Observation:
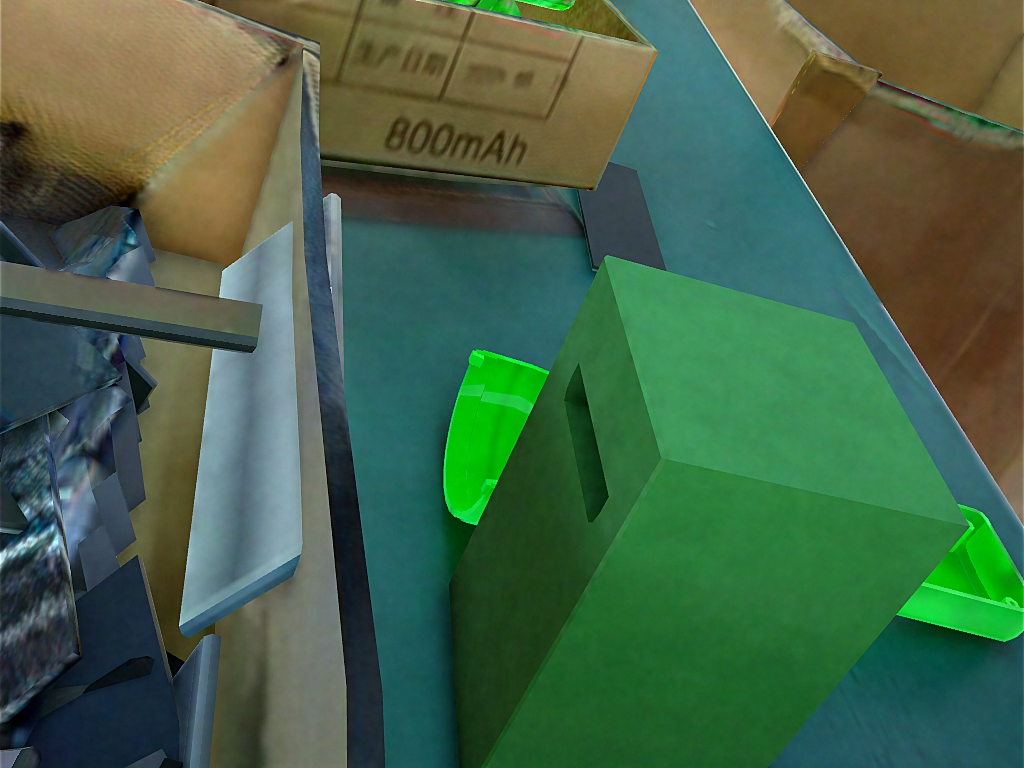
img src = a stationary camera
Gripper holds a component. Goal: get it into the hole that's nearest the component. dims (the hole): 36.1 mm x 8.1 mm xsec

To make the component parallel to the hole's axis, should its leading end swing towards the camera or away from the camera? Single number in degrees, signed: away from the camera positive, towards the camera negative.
3
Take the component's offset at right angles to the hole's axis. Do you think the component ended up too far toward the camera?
Yes
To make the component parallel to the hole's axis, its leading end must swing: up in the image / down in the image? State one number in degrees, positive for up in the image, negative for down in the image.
-4
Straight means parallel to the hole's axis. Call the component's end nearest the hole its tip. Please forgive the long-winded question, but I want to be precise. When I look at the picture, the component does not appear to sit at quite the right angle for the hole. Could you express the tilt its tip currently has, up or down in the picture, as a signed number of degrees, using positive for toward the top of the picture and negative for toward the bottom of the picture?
+4°
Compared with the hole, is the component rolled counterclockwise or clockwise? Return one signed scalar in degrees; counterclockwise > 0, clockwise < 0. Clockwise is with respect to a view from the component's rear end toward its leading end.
26
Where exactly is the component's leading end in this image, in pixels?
(259, 328)
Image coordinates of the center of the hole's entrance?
(584, 441)
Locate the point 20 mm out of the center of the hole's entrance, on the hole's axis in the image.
(476, 417)
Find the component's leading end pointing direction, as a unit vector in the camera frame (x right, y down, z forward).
[0.96, 0.15, 0.23]
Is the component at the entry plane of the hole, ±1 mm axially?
no
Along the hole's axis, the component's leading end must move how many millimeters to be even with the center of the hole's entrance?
59 mm
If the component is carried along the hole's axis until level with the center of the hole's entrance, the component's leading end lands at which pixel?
(601, 408)
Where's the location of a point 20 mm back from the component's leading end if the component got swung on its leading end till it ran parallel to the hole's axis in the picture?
(128, 298)
